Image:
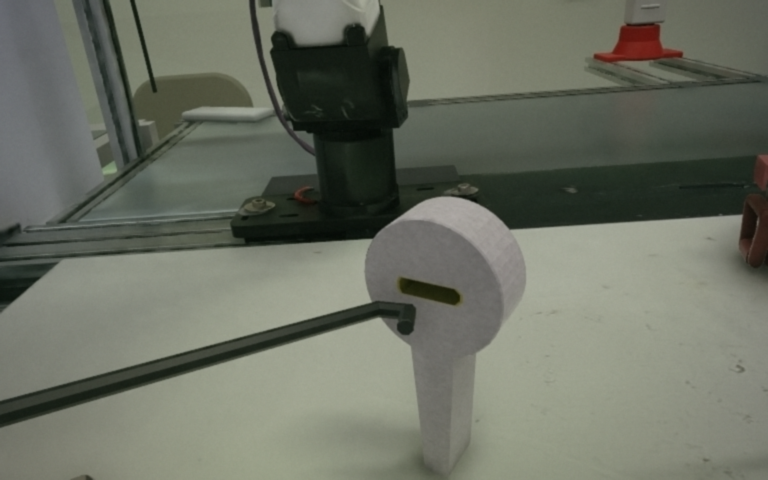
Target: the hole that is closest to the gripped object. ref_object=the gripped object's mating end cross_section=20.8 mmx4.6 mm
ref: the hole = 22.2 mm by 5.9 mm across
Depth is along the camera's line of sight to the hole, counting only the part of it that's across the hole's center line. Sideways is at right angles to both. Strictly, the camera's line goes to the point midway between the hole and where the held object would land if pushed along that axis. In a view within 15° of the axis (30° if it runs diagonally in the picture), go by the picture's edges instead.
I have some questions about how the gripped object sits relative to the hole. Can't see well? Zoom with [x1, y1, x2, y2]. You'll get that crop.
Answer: [110, 80, 510, 480]
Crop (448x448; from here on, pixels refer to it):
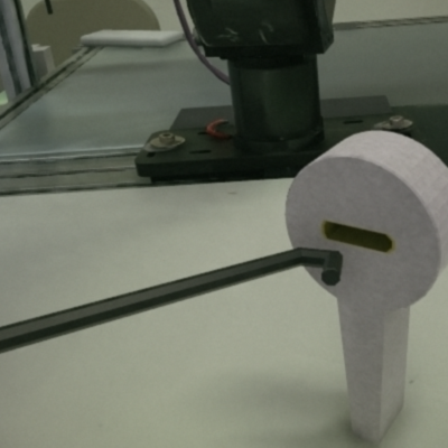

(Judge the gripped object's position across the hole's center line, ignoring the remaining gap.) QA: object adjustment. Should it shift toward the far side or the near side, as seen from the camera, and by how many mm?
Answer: Far side, 3.4 mm

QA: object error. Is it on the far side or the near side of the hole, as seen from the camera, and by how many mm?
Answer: Near side, 3.4 mm

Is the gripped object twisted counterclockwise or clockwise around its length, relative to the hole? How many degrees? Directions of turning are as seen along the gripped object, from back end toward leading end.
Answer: Counterclockwise, 5.0°

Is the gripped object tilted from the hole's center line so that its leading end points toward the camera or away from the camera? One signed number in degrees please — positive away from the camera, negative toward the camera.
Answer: -2.0

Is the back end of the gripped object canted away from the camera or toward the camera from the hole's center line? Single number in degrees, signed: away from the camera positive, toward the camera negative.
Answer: +2.0

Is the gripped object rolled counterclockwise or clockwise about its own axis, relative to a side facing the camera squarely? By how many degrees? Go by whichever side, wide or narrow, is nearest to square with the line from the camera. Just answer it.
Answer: Clockwise, 25.3°
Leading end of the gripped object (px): (340, 257)
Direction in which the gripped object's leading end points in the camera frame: [0.74, -0.13, 0.66]
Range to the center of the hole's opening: 18.8 cm
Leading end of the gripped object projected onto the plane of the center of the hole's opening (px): (365, 232)
